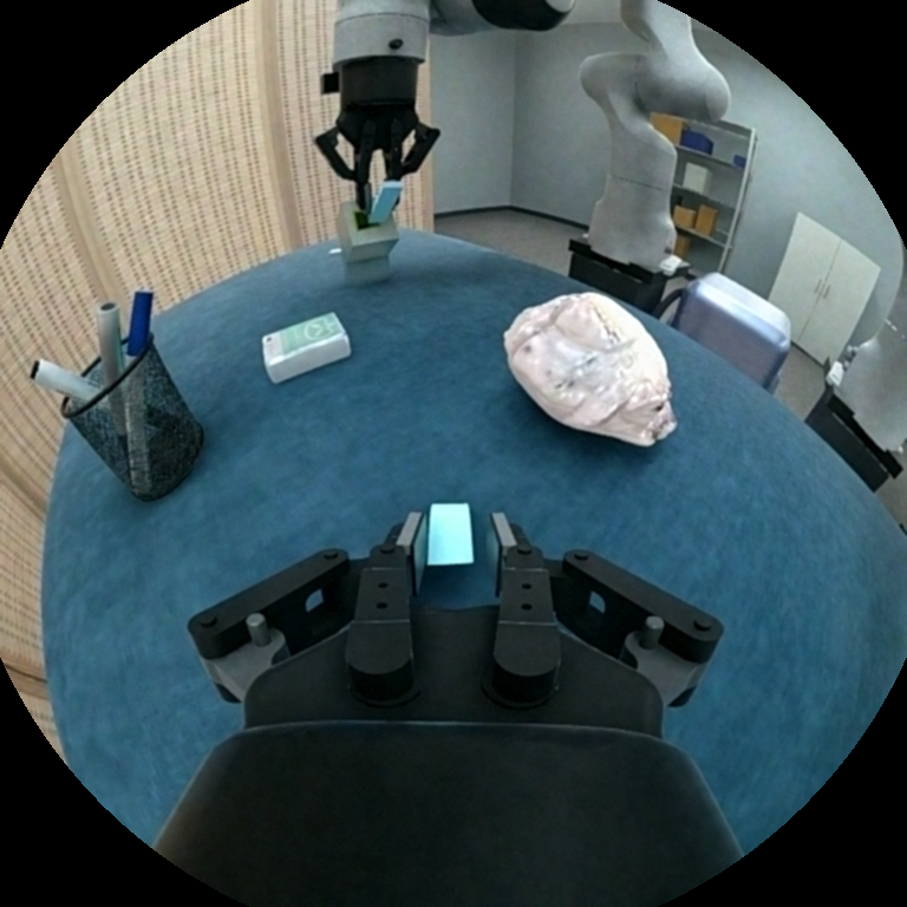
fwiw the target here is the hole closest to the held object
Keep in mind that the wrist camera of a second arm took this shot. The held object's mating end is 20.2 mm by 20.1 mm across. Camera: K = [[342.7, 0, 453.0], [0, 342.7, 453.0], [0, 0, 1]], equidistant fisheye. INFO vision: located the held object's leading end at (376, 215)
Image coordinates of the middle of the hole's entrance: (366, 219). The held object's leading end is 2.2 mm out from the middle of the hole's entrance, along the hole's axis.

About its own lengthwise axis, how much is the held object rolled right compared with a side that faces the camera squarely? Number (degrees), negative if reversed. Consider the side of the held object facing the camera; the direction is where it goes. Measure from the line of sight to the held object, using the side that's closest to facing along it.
25.5
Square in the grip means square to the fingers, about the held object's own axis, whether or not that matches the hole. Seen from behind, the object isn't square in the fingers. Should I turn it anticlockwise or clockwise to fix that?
anticlockwise
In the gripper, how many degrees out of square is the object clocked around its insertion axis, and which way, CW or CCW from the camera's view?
8.7° CW
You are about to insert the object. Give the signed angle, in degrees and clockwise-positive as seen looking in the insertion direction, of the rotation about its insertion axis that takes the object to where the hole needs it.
-9.4°
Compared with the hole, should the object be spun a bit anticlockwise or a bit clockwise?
anticlockwise
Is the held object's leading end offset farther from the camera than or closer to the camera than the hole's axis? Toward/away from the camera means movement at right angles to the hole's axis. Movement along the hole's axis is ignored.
farther
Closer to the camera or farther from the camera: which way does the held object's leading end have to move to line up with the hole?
closer
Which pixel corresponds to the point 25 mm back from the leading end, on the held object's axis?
(381, 205)
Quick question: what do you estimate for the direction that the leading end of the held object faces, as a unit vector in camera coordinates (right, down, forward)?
[-0.41, -0.17, 0.90]
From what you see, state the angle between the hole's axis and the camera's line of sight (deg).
29.2
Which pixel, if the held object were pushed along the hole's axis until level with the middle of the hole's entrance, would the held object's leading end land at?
(375, 216)
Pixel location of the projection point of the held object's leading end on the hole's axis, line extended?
(366, 218)
